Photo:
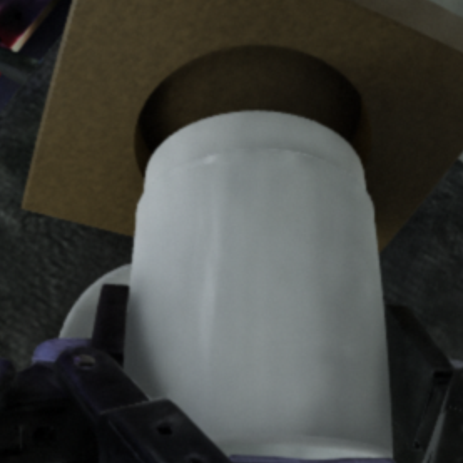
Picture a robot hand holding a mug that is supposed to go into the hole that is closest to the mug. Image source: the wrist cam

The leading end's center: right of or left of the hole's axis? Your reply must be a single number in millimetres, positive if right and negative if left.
-1

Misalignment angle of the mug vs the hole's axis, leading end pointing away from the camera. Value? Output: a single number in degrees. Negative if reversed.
-12

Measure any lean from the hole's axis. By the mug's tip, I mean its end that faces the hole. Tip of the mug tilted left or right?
Right

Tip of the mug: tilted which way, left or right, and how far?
4° to the right

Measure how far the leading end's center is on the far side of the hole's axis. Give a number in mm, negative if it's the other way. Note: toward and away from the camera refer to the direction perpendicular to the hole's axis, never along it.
4

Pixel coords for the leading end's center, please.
(254, 180)

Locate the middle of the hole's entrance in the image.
(254, 149)

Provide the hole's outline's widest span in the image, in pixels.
238

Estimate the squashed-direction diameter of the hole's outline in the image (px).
186

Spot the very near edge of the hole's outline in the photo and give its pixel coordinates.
(242, 45)

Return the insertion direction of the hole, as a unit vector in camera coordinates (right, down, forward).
[0.05, -0.76, 0.65]

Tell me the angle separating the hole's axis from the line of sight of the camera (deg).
39

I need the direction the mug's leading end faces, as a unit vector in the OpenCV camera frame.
[0.07, -0.88, 0.47]

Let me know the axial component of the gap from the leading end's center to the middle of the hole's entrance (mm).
10

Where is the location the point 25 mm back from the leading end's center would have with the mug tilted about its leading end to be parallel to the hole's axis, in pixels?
(260, 240)

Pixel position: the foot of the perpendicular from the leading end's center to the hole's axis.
(256, 170)

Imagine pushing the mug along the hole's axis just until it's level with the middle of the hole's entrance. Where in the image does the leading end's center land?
(252, 159)
